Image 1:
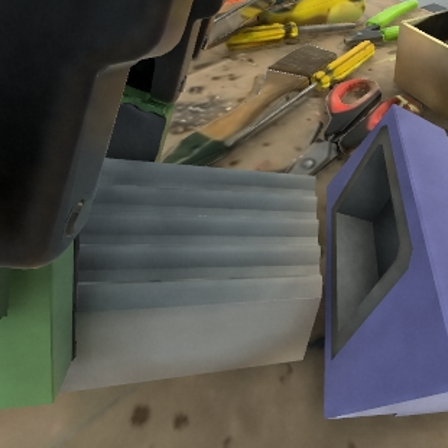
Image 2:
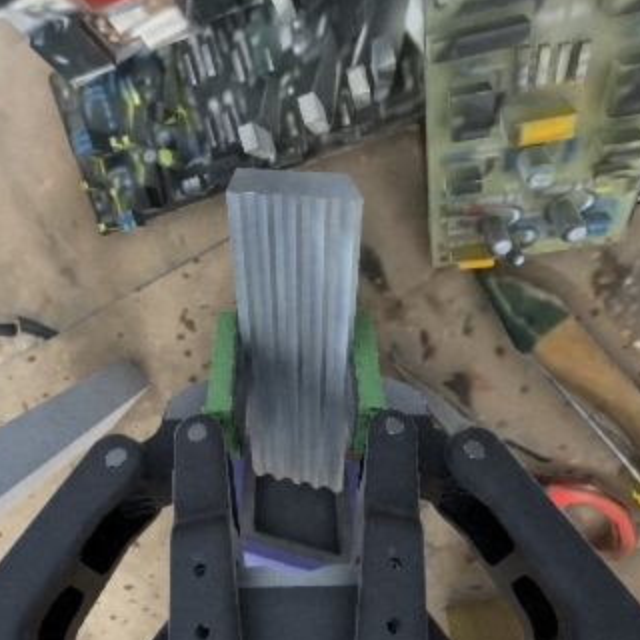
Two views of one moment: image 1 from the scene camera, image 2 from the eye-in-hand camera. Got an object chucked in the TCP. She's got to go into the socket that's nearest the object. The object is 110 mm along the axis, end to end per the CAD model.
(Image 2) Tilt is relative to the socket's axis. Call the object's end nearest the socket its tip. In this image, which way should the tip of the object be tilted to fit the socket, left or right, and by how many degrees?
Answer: Left, 2 degrees

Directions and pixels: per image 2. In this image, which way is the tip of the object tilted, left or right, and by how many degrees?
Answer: Right, 2 degrees

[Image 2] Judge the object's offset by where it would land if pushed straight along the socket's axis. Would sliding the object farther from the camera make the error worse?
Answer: Yes

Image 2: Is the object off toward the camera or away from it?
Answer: away

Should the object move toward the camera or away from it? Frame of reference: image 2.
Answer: toward

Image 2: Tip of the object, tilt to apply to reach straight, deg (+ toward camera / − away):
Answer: -15°

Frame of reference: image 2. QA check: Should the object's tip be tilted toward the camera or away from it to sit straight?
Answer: The tip should be tilted 15° away from the camera.
